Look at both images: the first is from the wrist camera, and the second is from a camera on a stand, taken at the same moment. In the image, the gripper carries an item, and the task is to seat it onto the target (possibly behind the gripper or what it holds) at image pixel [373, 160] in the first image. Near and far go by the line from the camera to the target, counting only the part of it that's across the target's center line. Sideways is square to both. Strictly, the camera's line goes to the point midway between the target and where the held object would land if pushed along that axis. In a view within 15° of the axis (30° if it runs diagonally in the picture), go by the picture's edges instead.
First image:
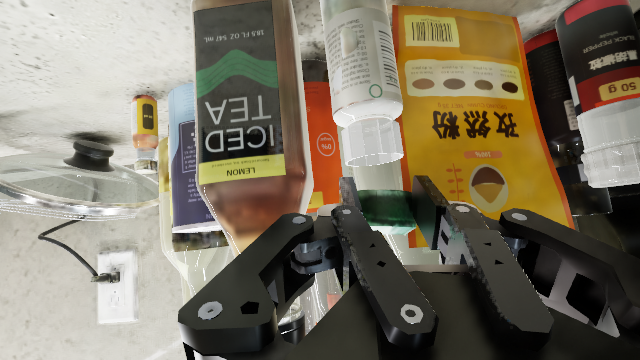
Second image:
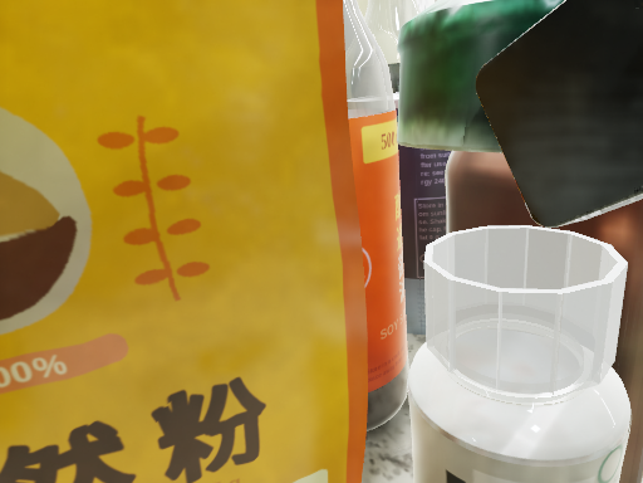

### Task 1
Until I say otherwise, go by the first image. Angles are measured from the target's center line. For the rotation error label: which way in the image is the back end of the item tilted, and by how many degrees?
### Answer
Left, 6.7°
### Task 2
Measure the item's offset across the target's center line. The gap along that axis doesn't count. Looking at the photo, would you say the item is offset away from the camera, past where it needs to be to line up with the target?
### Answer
Yes
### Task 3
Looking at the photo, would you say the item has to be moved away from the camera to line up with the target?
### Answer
No
